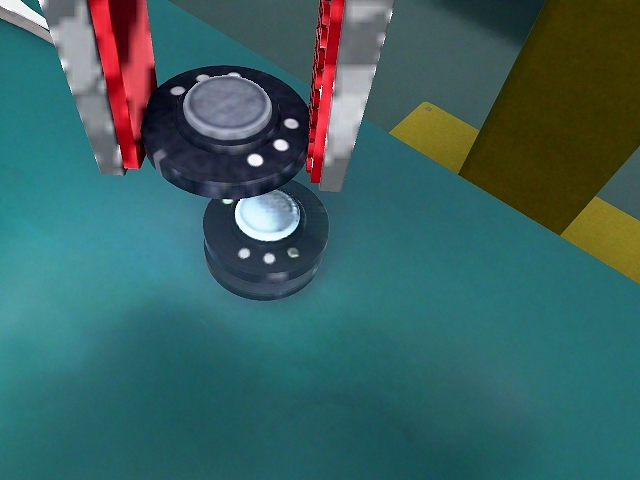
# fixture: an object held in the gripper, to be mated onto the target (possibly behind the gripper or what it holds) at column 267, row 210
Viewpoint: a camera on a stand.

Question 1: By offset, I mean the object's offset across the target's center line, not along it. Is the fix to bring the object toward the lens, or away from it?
Away from the lens, 3 mm.

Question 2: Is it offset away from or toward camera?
Toward

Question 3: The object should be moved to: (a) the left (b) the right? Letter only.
b

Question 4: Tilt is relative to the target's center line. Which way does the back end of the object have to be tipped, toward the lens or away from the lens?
Away from the lens

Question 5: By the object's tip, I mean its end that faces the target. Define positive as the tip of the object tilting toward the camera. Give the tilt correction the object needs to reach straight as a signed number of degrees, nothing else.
2

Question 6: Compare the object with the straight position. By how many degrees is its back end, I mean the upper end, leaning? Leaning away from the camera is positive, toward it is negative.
-2°
